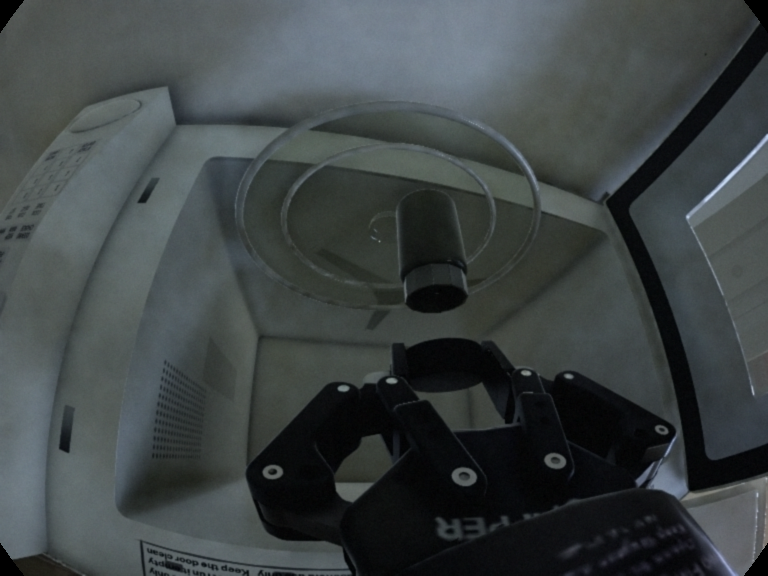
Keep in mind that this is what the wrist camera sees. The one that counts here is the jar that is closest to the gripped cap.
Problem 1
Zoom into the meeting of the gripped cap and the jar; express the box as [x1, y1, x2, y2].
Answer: [370, 250, 540, 420]
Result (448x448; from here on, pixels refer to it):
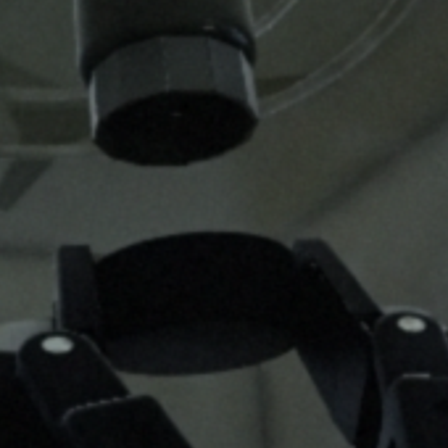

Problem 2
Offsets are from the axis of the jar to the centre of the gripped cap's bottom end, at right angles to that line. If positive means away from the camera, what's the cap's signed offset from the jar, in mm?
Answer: -3 mm

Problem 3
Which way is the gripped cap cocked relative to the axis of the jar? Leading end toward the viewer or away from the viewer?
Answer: Away

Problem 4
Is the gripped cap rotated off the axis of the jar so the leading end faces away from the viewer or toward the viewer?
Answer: Away
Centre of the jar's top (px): x=176, y=131
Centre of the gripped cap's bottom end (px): x=191, y=270
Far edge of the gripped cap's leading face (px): x=194, y=303
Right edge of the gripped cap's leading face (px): x=296, y=259
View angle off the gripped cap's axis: 70°
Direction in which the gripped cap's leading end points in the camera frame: [0.00, -0.84, 0.54]
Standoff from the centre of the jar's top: 33 mm
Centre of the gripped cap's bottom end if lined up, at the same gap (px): x=190, y=274
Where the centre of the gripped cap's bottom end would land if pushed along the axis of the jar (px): x=177, y=126
